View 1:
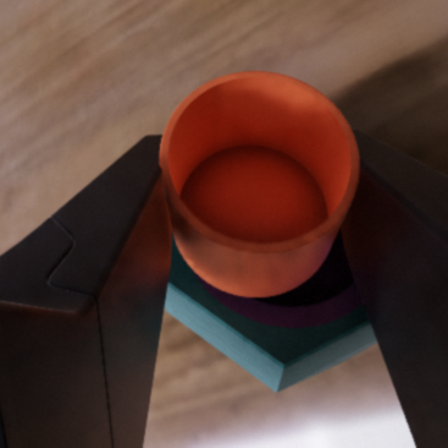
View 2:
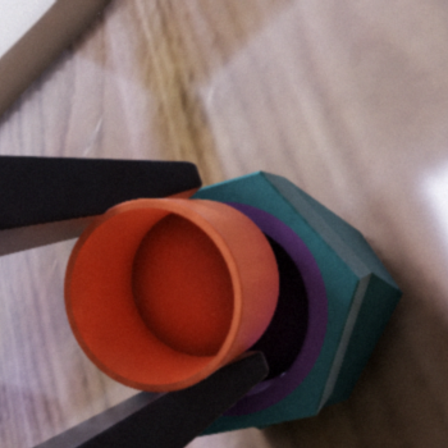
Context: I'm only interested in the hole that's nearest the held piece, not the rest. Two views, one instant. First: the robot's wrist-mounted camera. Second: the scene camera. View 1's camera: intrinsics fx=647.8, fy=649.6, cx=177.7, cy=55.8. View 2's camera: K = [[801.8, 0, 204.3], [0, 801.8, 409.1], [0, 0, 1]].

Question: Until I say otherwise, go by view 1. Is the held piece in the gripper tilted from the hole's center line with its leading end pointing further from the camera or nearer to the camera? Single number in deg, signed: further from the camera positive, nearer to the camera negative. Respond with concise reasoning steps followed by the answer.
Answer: Leading end at (251, 216)
20 mm back along its center line: (256, 168)
If it were straight, that would be at (254, 163)
The difference has a component of 3.8 px nearer to the camera
At about 5.99 px/mm, that's 3.8 / 5.99 = 0.6 mm
Its tail end leans asin(0.6 / 20) = 2° that way, so its leading end points further from the camera
Final answer: 2
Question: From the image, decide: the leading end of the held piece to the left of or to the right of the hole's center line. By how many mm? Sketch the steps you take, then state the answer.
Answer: Leading end at (251, 216), hole at (284, 214)
Gap along the axis ≈ 1.6 mm
Pushed straight in, it lands at (251, 219)
Its miss has a component of 32.5 px to the left
Scale that way ≈ 5.69 px/mm
Offset = 32.5 / 5.69 = 5.7 mm
Final answer: 5.7 mm left
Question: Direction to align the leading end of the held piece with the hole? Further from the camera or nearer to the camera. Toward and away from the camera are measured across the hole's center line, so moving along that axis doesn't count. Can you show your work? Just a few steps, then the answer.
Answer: View 1: leading end at (251, 216), hole at (284, 214)
View 2: leading end at (202, 282), hole at (220, 312)
Let g be the gap along the axis, d the offset away from view 1's camera, and s the offset to the right in view 1
s ≈ -5.7 mm
In view 1 it looks -1.5 mm out along the axis: 0.39 g + 0.92 d + 0.06 s = -1.5
In view 2 it looks 1.1 mm out along the axis: 0.29 g - 0.94 d + 0.21 s = 1.1
Solving: g = 1.6 mm, d = -1.9 mm
Final answer: Further
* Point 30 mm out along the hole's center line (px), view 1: (298, 129)
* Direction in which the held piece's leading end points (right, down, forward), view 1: [0.05, 0.56, 0.82]
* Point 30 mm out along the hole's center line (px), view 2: (165, 333)
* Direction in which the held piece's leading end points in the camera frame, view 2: [0.31, -0.24, 0.92]
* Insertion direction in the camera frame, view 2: [0.29, -0.22, 0.93]
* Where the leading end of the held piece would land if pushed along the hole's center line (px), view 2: (205, 281)
